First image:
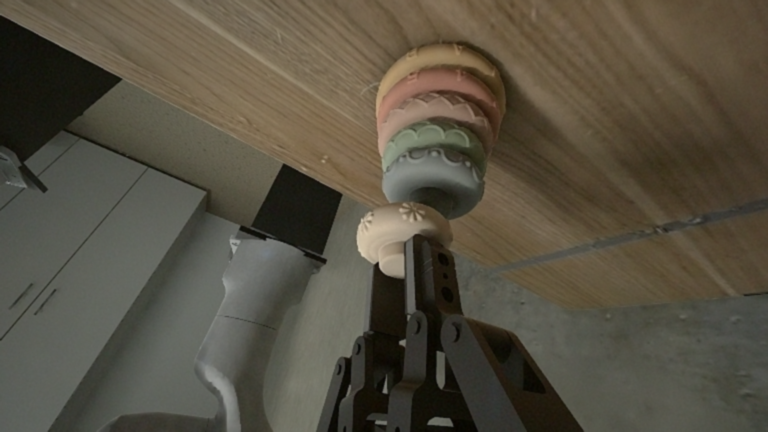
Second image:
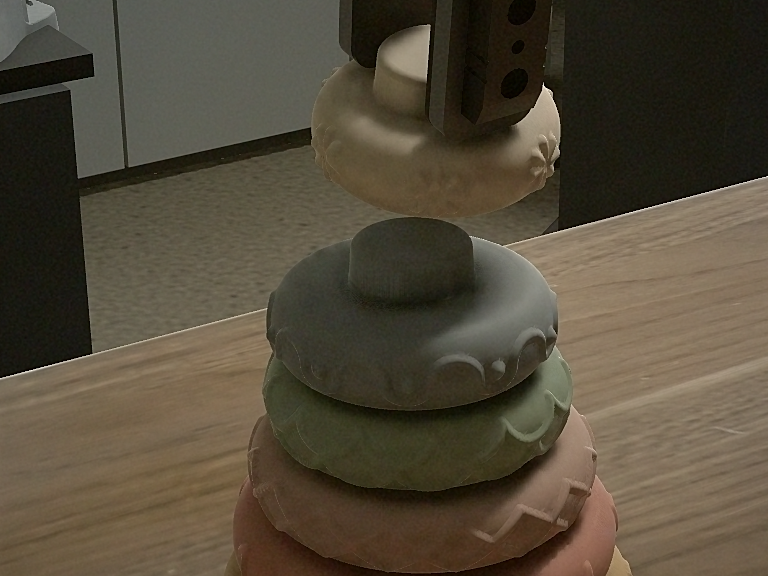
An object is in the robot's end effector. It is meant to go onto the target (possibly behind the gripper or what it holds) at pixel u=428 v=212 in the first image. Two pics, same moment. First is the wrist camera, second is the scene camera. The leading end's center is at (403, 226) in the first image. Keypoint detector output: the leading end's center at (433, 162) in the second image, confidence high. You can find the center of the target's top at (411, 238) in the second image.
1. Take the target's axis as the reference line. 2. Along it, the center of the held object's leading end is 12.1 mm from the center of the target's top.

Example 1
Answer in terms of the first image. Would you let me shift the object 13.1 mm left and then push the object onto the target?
Not yet. That move goes the wrong way. Swing the object's tail end 9 degrees left and 7 degrees away from the camera, pivoting on its leading end. Shift the object 13.1 mm right. Then guide it straight on.
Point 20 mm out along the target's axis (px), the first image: (425, 242)
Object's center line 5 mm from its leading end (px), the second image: (434, 142)
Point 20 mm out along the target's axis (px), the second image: (411, 148)
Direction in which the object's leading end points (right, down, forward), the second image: [-0.03, 0.81, 0.59]
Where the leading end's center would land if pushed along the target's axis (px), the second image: (433, 215)
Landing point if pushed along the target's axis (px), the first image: (406, 209)

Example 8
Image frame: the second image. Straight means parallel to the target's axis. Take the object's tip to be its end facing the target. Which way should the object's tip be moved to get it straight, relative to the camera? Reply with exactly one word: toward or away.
toward

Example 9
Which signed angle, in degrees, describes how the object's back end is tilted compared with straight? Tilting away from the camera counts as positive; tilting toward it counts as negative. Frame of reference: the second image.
-10°
